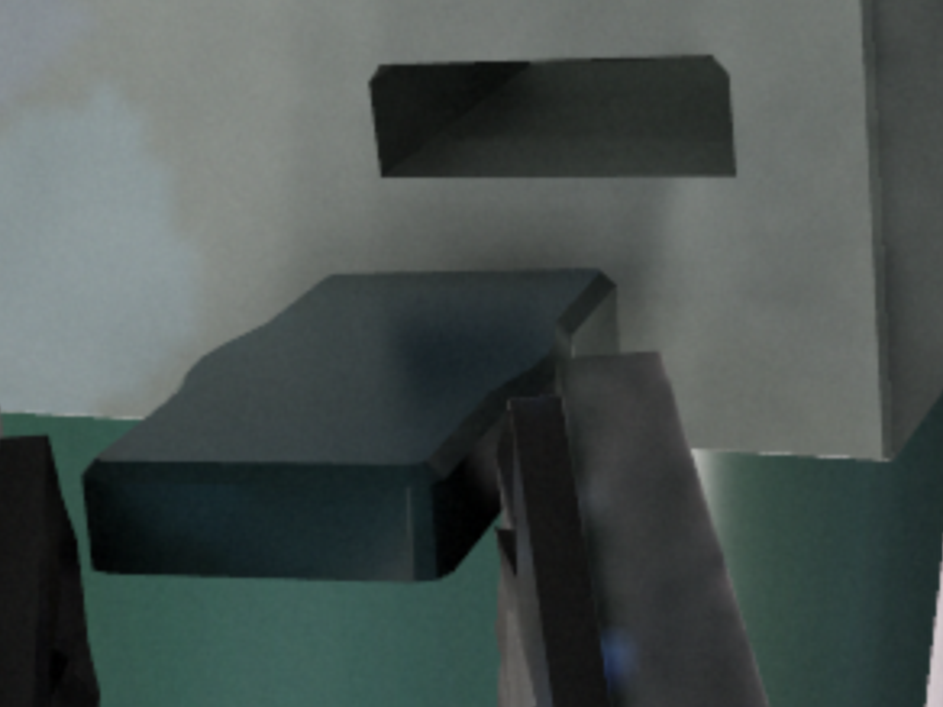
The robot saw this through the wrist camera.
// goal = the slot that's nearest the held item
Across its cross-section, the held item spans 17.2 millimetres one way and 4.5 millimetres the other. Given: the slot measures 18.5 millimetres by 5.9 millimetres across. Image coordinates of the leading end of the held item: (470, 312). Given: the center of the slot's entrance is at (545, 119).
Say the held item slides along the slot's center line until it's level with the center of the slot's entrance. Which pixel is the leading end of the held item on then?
(500, 285)
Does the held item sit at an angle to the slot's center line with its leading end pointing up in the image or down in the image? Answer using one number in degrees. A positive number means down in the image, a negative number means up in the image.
+8.4
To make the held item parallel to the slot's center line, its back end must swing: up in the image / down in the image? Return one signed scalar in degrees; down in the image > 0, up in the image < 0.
+8.4
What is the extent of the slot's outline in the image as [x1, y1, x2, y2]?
[366, 54, 736, 177]
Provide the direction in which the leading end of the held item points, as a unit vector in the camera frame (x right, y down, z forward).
[0.40, -0.34, 0.85]
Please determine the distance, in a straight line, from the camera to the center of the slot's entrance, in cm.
13.4 cm
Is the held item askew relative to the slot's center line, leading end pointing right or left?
left
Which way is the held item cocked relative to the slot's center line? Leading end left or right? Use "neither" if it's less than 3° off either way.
left
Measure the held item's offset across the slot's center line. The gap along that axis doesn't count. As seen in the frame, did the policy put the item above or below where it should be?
Below
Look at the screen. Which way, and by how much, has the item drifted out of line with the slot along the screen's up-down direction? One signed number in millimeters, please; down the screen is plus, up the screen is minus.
+9 mm
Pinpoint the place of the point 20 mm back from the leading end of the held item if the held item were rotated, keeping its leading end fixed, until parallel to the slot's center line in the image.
(288, 475)
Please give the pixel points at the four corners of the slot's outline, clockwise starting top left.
(366, 64), (727, 54), (736, 176), (380, 177)
